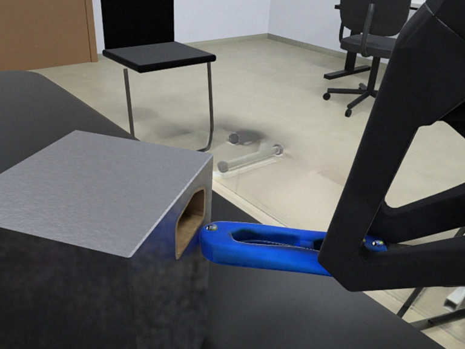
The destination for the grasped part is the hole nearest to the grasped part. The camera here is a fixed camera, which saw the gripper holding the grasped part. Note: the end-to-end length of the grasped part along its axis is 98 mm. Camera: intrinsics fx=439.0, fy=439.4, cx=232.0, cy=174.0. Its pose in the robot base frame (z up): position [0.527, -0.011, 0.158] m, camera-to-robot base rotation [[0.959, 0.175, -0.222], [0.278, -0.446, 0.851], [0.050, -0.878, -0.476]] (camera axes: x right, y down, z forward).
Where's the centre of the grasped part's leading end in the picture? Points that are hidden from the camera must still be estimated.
(200, 238)
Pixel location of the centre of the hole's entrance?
(191, 216)
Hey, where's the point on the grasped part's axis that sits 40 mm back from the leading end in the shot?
(314, 250)
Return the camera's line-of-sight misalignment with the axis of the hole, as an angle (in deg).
73 deg
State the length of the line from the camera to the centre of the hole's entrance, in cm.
14.5 cm
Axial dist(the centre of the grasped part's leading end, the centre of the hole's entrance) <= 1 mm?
Yes
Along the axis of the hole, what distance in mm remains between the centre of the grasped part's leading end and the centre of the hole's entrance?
0.9 mm
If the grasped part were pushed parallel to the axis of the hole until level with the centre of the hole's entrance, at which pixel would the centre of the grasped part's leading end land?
(198, 238)
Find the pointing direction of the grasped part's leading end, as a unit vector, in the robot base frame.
[-0.99, -0.02, -0.13]
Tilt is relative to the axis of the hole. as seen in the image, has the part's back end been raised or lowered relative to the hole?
it's been raised.
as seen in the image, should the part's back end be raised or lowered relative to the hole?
it should be lowered.
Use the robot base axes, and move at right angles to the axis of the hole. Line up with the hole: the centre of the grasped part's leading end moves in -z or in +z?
+z
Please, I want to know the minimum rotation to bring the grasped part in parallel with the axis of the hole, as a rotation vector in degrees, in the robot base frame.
[0, 7, -1]
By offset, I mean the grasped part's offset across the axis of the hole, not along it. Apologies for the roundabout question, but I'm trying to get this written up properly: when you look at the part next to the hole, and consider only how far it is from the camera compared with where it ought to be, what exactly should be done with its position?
Move it closer to the camera
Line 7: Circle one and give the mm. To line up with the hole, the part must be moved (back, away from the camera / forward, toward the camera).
Forward, toward the camera, 13.9 mm
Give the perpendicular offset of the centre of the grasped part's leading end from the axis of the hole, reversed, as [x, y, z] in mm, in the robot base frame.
[0.0, -7.1, 13.6]
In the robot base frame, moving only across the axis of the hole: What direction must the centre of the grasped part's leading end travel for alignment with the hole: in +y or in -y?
-y
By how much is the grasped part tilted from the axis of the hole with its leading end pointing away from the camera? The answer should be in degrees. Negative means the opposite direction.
4
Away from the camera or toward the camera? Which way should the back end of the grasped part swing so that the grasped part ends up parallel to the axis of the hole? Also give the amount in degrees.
Away, 4 deg
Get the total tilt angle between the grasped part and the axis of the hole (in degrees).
7 deg
